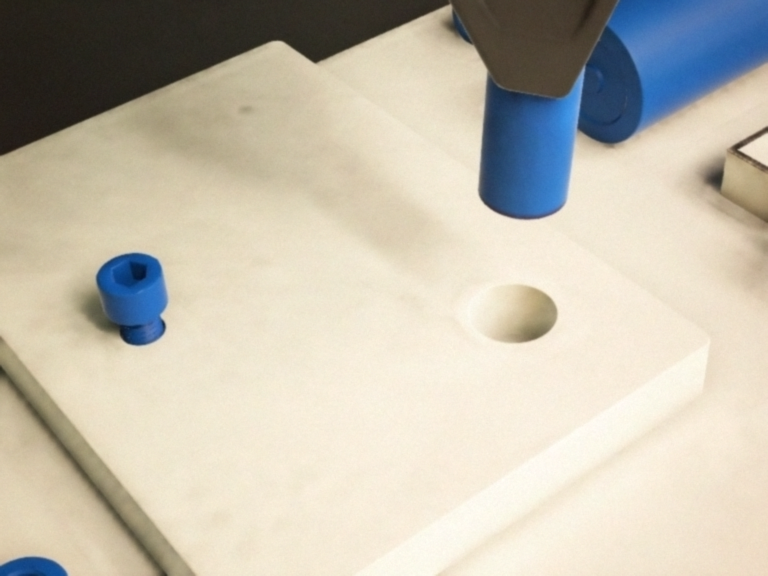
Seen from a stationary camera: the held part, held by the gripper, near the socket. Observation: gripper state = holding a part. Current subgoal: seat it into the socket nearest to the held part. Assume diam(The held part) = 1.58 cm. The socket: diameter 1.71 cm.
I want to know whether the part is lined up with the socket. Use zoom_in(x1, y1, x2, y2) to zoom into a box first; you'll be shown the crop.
zoom_in(330, 40, 750, 460)
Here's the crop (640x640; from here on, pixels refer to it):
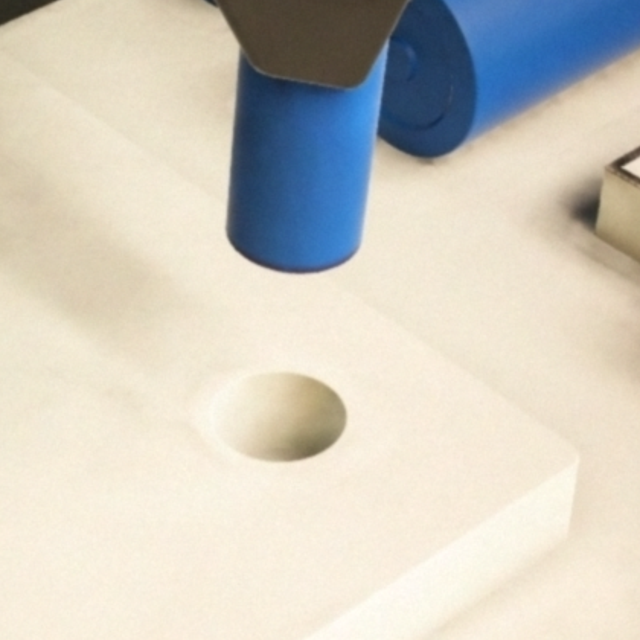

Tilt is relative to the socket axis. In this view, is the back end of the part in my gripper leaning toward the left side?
No

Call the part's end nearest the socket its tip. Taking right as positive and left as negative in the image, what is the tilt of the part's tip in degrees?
-4°

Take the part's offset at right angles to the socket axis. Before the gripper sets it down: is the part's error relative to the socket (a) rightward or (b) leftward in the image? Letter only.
a

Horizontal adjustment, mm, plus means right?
-1 mm

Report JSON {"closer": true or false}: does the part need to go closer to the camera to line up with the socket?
{"closer": false}

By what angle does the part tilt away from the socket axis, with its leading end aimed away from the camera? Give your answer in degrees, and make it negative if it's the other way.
0

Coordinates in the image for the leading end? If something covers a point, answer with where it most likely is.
x=293, y=234

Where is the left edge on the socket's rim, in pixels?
x=211, y=413

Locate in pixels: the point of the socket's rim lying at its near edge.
x=277, y=461

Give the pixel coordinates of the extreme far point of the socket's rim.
x=279, y=370

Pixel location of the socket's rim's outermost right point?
x=346, y=416

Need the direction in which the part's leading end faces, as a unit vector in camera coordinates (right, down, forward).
[-0.02, 0.75, 0.66]

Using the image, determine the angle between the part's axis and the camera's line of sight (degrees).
53 degrees

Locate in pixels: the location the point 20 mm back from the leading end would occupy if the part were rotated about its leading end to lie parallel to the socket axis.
x=296, y=89

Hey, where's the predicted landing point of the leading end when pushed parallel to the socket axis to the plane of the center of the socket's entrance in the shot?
x=289, y=445
